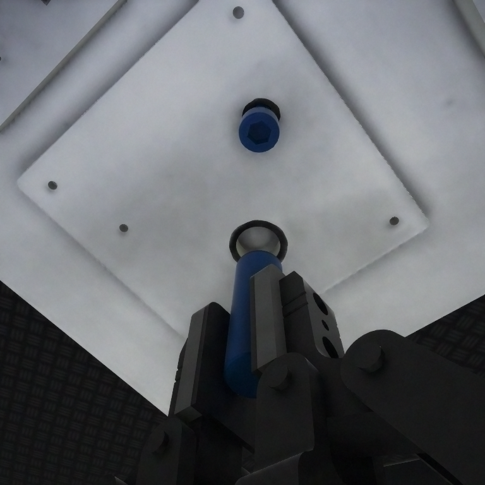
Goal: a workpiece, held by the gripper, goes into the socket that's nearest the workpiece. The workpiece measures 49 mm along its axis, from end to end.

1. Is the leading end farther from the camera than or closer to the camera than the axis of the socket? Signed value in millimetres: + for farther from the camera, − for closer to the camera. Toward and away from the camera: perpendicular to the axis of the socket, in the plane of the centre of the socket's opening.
-5

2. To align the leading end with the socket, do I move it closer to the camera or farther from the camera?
Farther
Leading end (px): [259, 269]
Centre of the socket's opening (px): [258, 246]
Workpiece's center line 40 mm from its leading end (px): [256, 351]
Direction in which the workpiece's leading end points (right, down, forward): [0.05, -0.48, 0.87]
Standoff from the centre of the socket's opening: 25 mm
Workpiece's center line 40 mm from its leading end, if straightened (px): [256, 350]
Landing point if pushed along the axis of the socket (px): [260, 235]
